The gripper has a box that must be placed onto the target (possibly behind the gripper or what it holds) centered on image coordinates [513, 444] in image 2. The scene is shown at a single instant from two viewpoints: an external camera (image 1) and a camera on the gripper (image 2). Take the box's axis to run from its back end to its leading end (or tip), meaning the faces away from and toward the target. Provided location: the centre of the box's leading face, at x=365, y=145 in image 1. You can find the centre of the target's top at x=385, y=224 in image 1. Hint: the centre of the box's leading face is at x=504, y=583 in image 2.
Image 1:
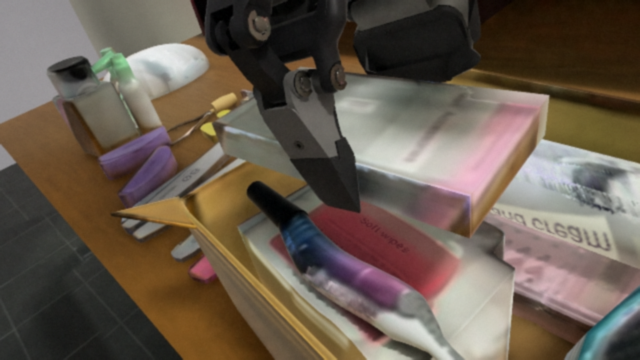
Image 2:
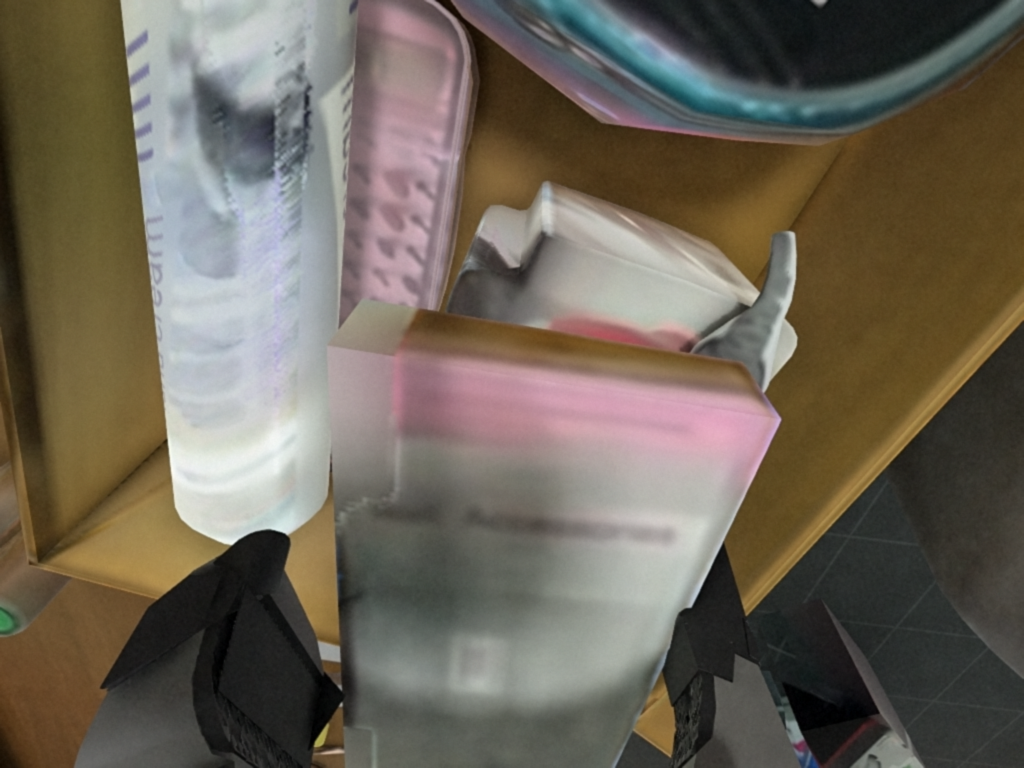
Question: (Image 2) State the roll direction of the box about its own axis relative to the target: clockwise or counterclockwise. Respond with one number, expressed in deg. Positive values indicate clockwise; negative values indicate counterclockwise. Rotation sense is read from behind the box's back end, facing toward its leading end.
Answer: -13
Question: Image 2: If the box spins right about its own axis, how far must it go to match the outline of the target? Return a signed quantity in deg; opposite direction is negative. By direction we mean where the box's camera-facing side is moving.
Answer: +13
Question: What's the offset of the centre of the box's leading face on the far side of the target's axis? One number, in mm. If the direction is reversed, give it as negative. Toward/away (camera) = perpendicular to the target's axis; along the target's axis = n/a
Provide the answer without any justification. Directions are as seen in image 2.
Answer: +3.9
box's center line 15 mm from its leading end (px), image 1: x=361, y=118
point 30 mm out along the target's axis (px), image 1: x=379, y=181
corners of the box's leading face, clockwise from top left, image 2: x=362, y=298, x=745, y=355, x=586, y=745, x=361, y=717
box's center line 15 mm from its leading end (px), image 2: x=500, y=638
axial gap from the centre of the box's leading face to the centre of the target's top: 51.9 mm
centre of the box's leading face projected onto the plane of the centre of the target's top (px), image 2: x=514, y=454
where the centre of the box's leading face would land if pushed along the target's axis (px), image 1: x=379, y=223
